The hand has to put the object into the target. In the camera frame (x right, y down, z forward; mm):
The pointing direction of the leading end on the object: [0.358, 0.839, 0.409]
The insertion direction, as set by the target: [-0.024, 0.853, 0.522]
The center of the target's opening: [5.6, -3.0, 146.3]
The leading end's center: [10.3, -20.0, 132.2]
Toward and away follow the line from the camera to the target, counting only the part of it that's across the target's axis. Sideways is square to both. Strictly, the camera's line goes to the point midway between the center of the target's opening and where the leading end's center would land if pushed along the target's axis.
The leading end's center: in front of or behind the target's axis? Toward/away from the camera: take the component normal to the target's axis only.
in front

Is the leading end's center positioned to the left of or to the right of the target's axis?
right

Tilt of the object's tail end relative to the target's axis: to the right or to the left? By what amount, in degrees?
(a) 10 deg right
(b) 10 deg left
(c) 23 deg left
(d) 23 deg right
c

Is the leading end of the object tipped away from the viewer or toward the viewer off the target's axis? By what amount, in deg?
toward, 4 deg
